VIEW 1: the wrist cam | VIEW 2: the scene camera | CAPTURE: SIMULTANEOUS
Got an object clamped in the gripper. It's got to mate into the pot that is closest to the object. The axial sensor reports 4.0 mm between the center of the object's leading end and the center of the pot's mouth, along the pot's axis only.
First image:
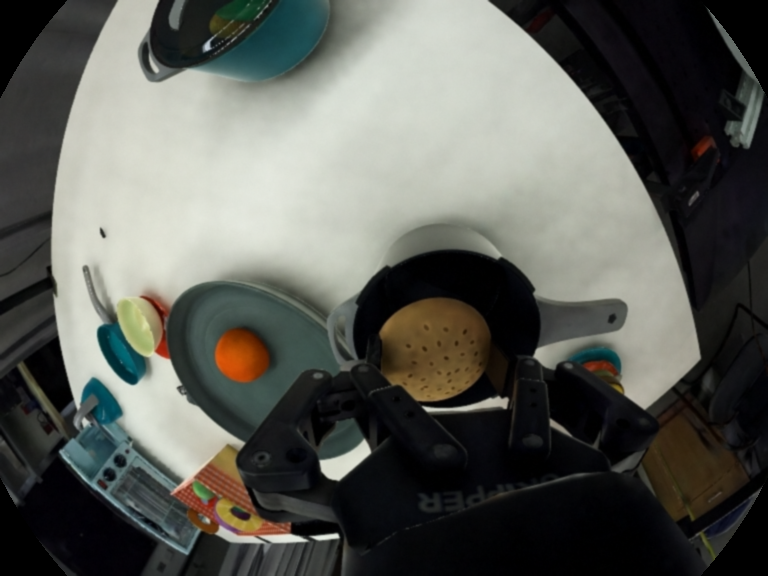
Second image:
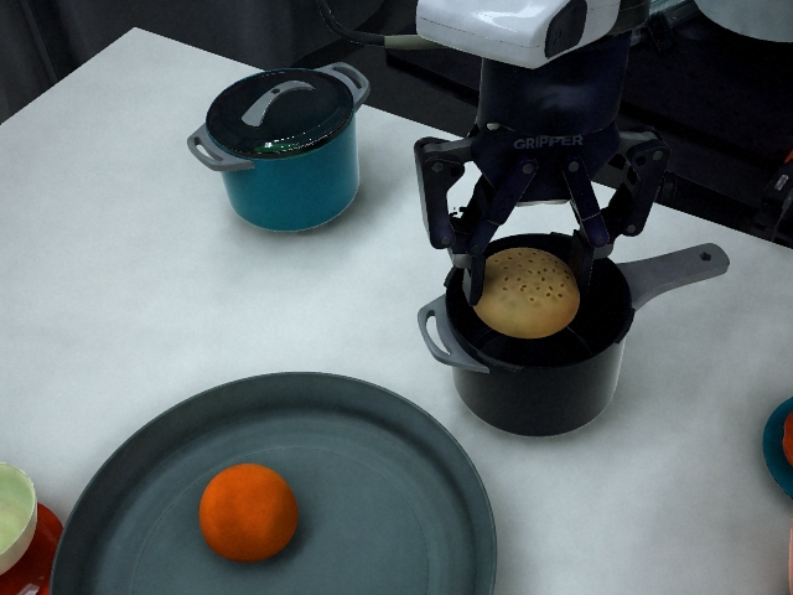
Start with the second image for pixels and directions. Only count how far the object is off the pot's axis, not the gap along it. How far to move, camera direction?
4 mm away from the camera.
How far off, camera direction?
4 mm too close to the camera.
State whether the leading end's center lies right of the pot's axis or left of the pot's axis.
Left
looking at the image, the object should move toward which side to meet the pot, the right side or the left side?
the right side
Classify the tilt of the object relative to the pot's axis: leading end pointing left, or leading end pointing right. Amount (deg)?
5.5 degrees left
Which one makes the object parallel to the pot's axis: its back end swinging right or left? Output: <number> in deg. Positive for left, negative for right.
+5.5
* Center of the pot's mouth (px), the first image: (448, 342)
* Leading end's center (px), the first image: (433, 348)
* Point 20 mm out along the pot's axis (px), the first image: (450, 364)
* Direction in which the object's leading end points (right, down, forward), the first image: [0.03, -0.42, 0.91]
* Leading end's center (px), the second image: (524, 297)
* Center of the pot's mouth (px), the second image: (537, 297)
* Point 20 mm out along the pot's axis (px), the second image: (538, 275)
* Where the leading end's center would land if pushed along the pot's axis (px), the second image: (524, 302)
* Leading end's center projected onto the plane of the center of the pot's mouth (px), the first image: (432, 344)
